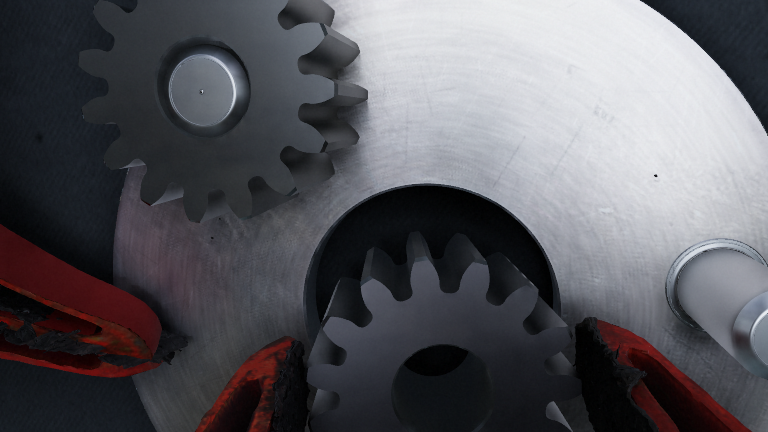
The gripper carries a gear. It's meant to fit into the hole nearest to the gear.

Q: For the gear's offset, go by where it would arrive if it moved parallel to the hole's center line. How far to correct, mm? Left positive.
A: 2.0 mm
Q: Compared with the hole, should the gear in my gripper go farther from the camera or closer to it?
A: It should go closer to the camera.
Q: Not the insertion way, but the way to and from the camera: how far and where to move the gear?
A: 3.7 mm closer to the camera
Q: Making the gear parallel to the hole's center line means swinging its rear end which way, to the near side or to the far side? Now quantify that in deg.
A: far side, 4°
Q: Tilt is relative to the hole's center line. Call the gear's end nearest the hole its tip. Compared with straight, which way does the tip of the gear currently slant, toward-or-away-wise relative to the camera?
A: Away from the camera
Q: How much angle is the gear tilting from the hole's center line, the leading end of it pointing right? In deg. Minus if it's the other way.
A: -7
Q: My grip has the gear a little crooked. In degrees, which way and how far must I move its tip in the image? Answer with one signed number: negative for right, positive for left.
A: -7°
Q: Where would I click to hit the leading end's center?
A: (431, 338)
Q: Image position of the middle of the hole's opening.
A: (427, 311)
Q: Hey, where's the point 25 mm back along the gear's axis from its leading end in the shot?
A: (443, 393)
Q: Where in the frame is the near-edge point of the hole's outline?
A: (454, 187)
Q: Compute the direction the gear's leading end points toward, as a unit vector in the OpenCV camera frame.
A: [0.01, -0.13, 0.99]
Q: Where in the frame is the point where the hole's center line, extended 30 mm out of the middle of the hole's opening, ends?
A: (410, 378)
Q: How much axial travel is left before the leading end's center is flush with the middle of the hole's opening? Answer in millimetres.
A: 4.0 mm
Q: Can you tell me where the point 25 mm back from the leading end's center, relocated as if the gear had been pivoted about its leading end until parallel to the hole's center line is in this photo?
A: (419, 400)
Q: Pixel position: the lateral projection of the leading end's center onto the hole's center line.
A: (425, 318)
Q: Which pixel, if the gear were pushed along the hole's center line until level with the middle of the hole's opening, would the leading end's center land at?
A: (433, 330)
